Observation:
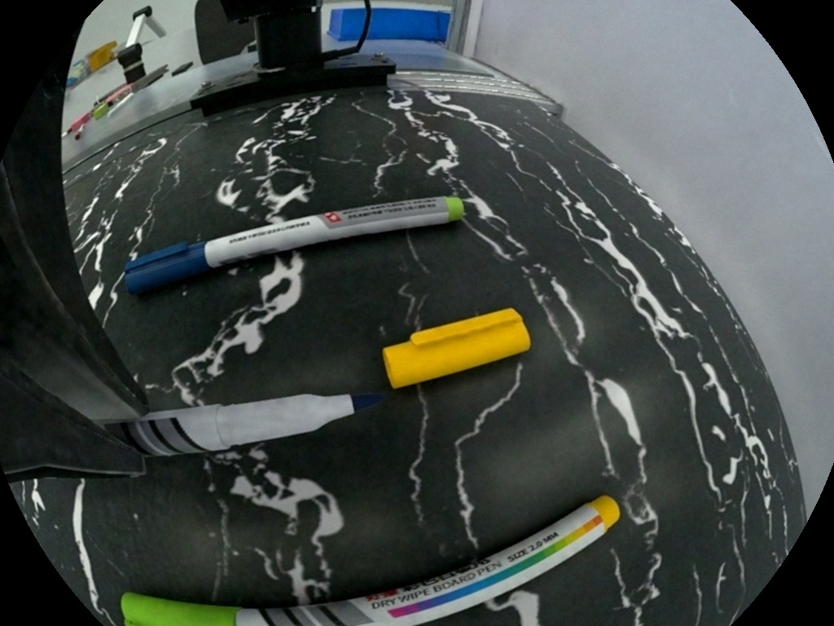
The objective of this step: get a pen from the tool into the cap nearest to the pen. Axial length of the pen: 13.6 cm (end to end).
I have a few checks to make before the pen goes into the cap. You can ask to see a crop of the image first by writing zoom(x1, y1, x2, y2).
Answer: zoom(280, 280, 500, 500)
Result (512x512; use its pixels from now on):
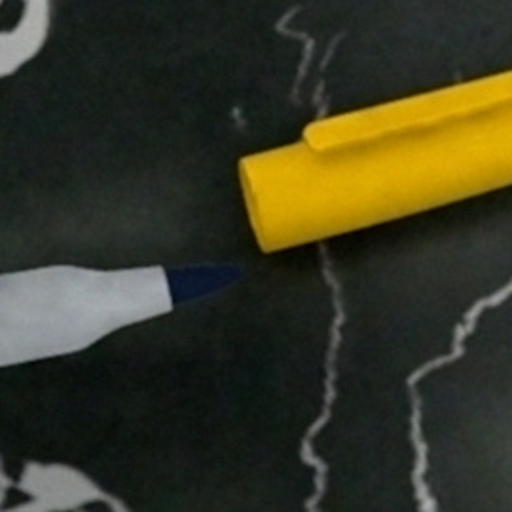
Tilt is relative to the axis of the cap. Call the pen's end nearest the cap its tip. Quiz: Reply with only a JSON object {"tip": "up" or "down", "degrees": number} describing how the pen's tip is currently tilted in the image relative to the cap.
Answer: {"tip": "down", "degrees": 2}
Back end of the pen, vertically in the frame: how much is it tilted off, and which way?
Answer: 2°, up
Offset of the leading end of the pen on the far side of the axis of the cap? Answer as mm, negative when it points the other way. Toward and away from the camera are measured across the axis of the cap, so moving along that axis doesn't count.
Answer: -11.6
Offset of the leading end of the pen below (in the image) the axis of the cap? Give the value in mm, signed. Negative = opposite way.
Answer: 6.3
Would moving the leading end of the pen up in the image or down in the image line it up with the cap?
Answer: up
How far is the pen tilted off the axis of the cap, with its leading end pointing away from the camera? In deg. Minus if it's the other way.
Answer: 6
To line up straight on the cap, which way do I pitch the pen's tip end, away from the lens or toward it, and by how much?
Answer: Toward the lens, 6°
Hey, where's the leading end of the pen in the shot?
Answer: (243, 271)
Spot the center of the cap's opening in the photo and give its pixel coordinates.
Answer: (251, 206)
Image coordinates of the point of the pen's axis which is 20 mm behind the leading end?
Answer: (36, 314)
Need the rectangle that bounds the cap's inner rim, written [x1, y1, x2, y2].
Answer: [240, 166, 263, 246]
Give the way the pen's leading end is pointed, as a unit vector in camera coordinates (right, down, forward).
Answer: [0.93, -0.16, 0.32]
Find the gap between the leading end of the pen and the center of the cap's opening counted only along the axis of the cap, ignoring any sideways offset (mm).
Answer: 3.6 mm
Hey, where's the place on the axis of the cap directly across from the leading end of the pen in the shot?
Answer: (220, 214)
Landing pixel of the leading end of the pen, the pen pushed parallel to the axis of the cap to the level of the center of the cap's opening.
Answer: (279, 261)
